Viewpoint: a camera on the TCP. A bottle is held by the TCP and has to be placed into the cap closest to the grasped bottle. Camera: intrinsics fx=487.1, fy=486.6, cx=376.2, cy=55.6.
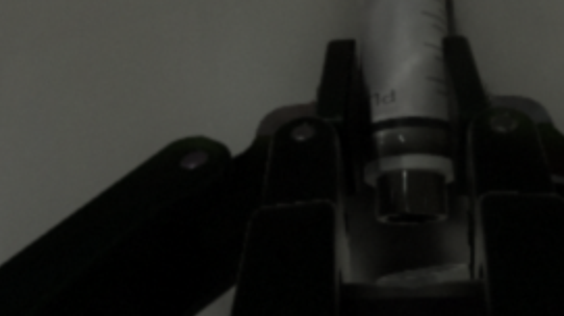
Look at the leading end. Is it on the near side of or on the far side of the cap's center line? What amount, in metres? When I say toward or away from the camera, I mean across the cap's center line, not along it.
Unclear from this view: probably between 0.0210 m to the near side and 0.0010 m to the far side. A closer look or another angle would help.
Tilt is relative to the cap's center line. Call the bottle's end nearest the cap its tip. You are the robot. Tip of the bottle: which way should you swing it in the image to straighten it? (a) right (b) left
a
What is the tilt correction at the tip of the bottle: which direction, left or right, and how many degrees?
Right, 7°
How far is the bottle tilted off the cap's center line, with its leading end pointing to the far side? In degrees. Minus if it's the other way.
-7
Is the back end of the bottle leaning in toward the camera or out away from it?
away
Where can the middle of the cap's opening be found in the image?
[422, 272]
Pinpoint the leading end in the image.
[412, 219]
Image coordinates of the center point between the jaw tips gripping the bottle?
[399, 68]
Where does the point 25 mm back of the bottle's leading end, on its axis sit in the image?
[407, 115]
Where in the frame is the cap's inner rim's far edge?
[421, 269]
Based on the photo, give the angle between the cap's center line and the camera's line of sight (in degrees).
85
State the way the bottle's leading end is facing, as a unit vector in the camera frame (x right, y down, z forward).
[0.02, 0.89, -0.45]
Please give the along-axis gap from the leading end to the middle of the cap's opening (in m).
0.0121
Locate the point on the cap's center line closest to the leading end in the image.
[413, 219]
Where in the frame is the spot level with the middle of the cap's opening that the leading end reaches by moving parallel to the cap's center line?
[421, 276]
